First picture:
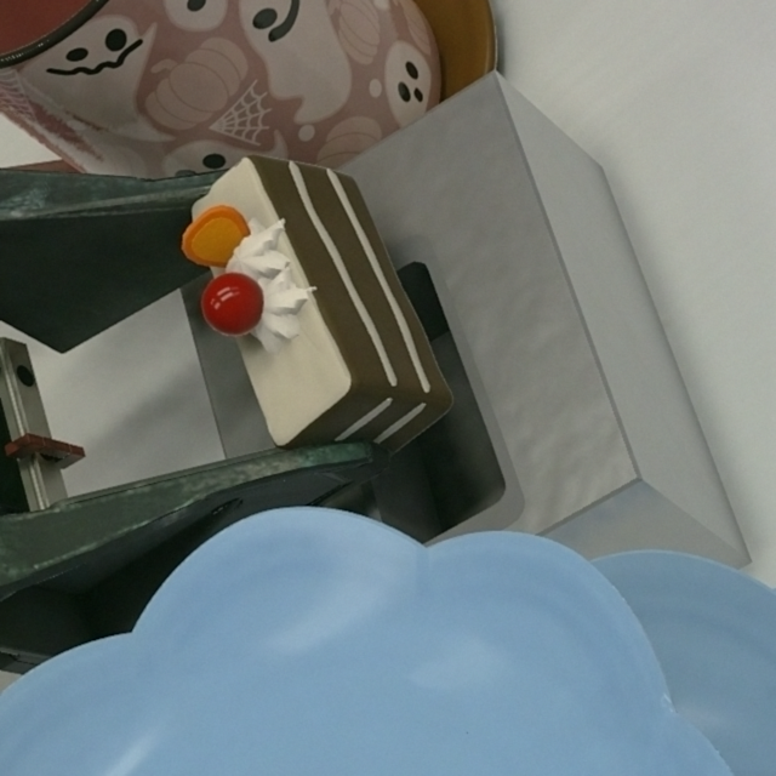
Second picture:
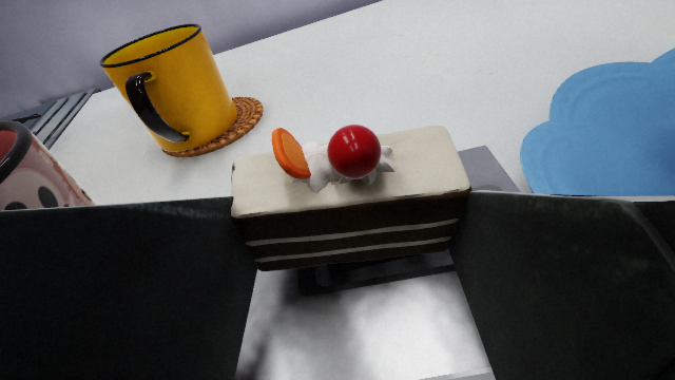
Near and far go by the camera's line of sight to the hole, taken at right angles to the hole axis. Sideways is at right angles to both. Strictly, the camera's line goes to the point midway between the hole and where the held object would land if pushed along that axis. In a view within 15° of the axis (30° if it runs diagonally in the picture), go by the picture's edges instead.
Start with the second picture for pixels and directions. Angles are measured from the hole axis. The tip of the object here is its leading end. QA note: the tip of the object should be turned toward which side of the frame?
Right

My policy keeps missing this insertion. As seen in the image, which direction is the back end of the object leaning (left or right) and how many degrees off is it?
Right, 9 degrees

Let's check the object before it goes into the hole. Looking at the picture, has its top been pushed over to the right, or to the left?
Right

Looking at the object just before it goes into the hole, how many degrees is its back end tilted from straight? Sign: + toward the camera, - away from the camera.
+14°

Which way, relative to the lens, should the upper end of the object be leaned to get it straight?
Away from the lens

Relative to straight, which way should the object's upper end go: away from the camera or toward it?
Its upper end should go away from the camera.

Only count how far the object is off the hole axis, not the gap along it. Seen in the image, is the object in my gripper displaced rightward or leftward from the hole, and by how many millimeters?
Leftward, 19.6 mm

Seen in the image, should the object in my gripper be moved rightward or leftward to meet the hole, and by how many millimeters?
Rightward, 19.6 mm

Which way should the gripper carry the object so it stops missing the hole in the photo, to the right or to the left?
It should carry it to the right.
